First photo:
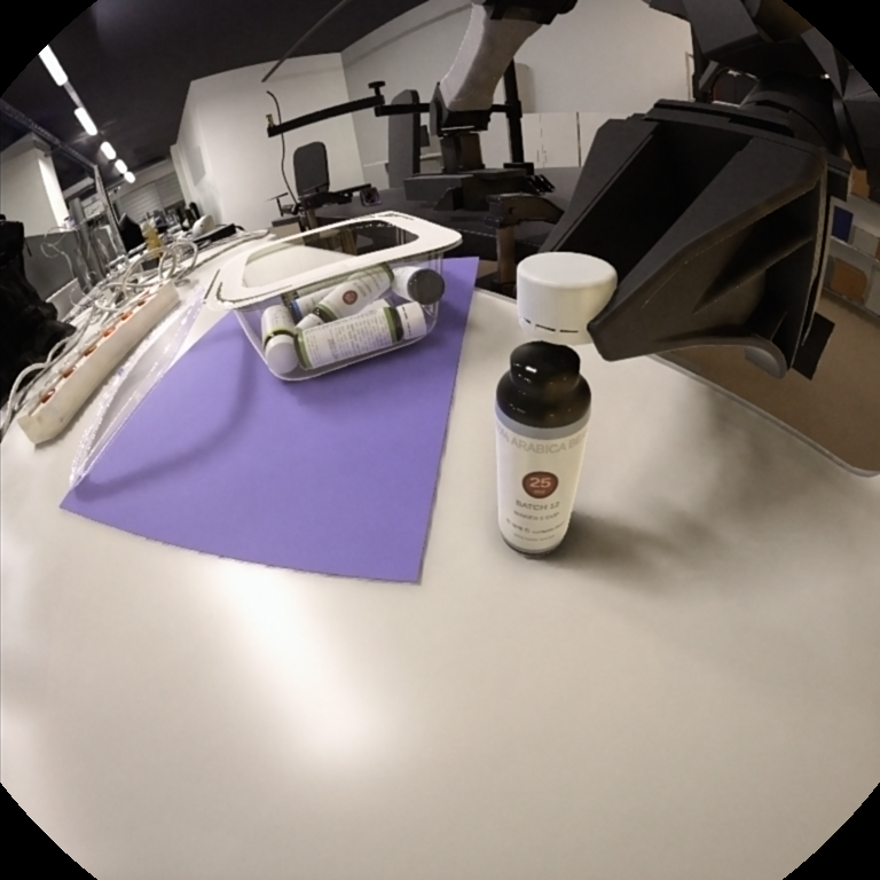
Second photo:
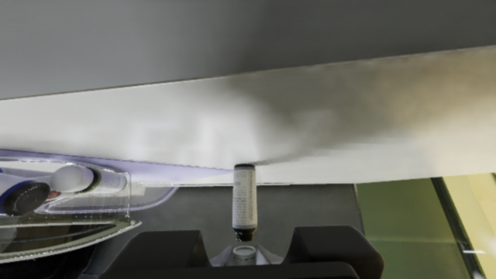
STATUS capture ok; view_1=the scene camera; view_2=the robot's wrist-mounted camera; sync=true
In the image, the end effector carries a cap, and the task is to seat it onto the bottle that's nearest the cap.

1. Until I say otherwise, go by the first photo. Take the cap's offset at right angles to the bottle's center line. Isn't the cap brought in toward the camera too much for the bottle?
No
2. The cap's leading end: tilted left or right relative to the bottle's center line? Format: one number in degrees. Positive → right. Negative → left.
0.3
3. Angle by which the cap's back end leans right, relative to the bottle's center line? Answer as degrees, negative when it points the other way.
-0.3
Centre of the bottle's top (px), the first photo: (545, 358)
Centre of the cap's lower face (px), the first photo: (565, 322)
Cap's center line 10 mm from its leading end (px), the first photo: (566, 281)
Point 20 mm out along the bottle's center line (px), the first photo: (546, 274)
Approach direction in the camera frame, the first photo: [0.13, 0.72, 0.69]
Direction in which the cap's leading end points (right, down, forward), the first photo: [0.14, 0.71, 0.69]
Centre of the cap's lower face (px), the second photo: (244, 250)
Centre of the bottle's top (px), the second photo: (244, 238)
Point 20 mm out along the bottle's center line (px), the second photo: (244, 264)
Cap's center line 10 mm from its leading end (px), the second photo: (244, 263)
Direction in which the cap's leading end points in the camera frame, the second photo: [-0.01, -0.95, 0.31]
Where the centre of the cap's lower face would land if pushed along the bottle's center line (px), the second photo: (244, 241)
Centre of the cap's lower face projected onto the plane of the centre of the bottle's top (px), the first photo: (563, 348)
